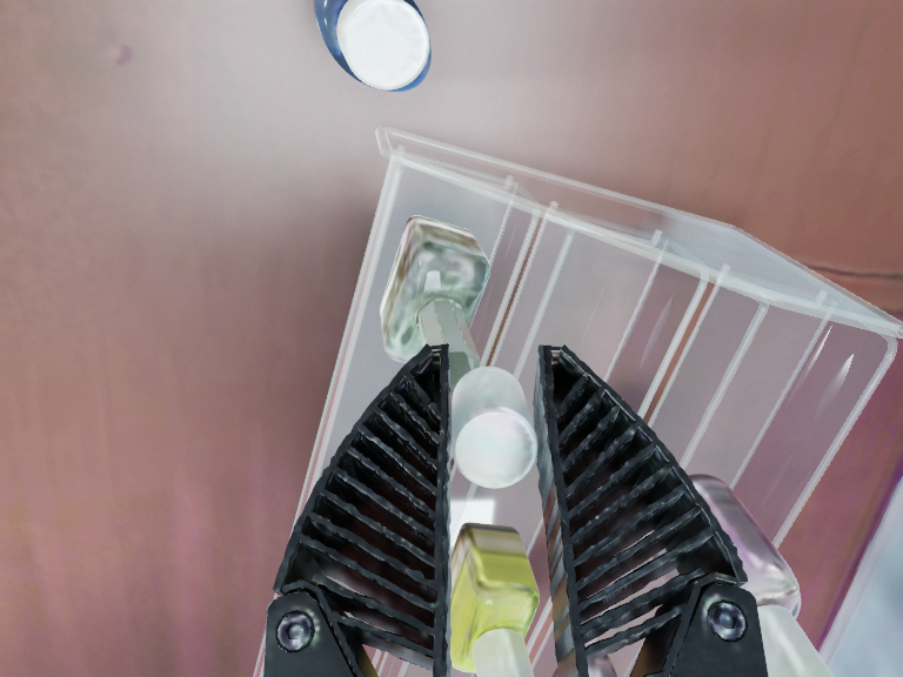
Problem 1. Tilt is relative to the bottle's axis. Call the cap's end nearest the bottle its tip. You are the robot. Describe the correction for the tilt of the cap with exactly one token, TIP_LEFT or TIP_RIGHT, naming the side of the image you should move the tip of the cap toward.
TIP_LEFT
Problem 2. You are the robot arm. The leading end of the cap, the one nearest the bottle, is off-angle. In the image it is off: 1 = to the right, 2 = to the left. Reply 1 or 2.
1
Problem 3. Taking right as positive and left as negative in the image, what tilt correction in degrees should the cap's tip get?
-4°
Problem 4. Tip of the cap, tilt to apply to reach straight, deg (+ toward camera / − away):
16°
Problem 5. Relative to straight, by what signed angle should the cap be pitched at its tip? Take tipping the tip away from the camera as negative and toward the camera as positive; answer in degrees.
+16°
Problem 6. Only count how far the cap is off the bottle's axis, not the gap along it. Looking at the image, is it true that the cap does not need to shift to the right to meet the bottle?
Yes
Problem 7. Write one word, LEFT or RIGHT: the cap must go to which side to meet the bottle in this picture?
LEFT
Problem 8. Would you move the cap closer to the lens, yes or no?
Yes
